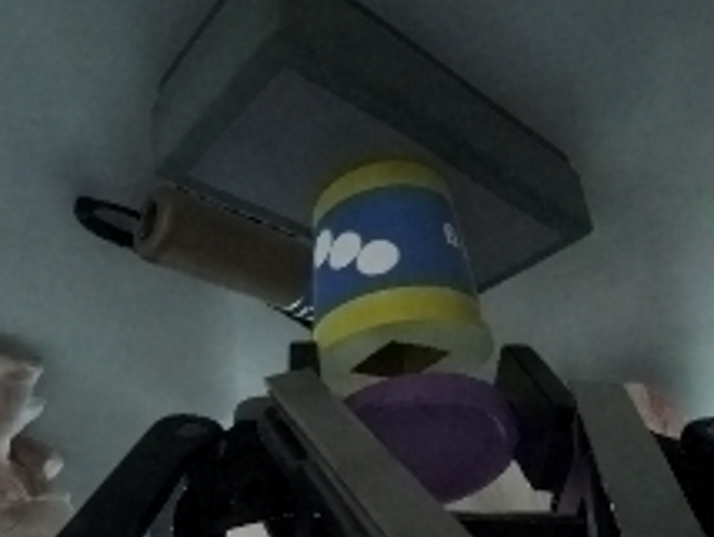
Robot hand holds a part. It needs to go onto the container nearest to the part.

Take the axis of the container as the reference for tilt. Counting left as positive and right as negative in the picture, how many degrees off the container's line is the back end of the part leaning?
-3.3°

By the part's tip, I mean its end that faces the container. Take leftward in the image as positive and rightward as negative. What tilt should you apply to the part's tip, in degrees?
-3.3°

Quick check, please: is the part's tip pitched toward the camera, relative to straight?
No
